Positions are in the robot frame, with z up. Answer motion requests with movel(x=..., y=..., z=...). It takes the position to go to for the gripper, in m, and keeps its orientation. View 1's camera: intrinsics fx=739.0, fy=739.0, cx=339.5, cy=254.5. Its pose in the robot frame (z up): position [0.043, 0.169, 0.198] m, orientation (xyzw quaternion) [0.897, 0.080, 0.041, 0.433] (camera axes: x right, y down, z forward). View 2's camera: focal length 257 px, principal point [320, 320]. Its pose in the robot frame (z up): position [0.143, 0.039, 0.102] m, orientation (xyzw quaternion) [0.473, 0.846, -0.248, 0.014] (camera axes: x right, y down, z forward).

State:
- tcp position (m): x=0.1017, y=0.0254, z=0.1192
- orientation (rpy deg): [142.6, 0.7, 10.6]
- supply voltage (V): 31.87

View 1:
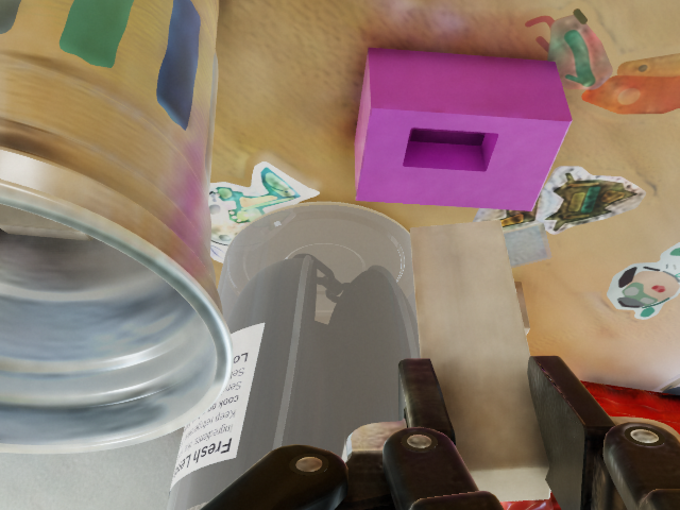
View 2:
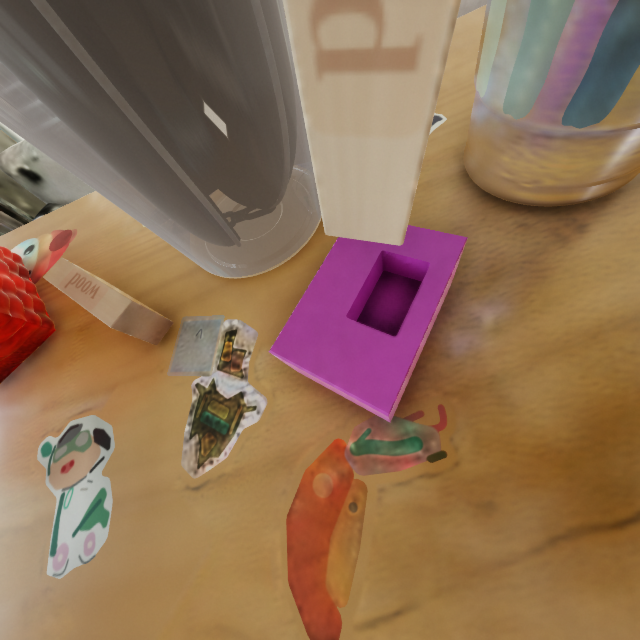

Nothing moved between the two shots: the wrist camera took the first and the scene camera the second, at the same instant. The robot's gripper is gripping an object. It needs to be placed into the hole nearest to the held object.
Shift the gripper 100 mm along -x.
movel(x=0.0017, y=0.0254, z=0.1192)

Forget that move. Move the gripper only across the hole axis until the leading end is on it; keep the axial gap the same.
movel(x=0.1029, y=0.0276, z=0.1192)
